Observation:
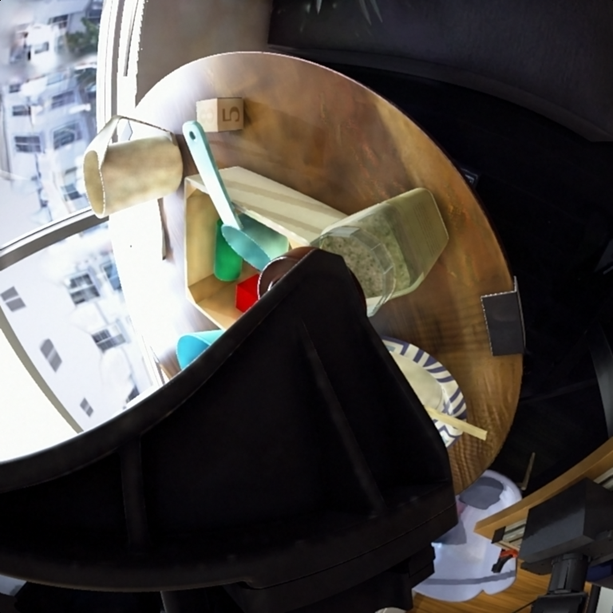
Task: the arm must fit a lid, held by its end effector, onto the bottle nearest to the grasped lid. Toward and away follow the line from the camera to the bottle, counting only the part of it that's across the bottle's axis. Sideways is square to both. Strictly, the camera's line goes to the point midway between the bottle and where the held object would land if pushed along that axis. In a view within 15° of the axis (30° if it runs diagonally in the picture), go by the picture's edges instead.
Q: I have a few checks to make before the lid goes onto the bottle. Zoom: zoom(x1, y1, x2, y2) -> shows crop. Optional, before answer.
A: zoom(230, 150, 440, 360)
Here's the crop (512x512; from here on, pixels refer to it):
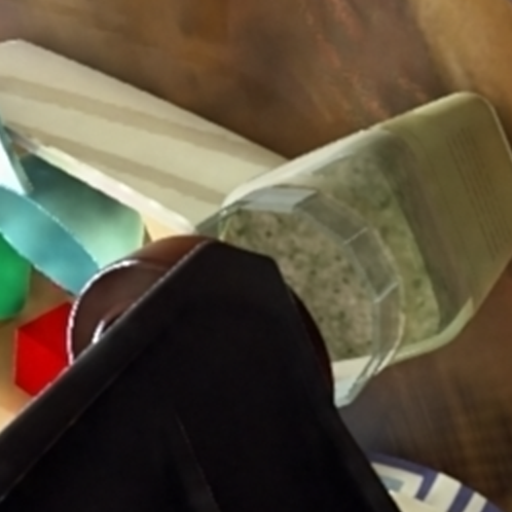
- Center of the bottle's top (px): (272, 313)
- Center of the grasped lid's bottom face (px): (213, 362)
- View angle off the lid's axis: 45 degrees
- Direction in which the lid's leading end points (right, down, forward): [0.58, -0.45, 0.68]
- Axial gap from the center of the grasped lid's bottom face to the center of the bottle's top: 8.0 mm
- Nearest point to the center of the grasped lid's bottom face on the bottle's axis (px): (248, 332)
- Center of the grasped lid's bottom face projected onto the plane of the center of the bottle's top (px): (238, 342)

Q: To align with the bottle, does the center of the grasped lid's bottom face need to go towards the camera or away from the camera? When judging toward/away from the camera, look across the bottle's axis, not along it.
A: Towards

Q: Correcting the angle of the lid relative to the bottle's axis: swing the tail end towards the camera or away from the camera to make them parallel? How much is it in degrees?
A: 1 degree towards

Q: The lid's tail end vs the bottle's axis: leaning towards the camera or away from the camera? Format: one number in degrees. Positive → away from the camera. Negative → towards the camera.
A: +1
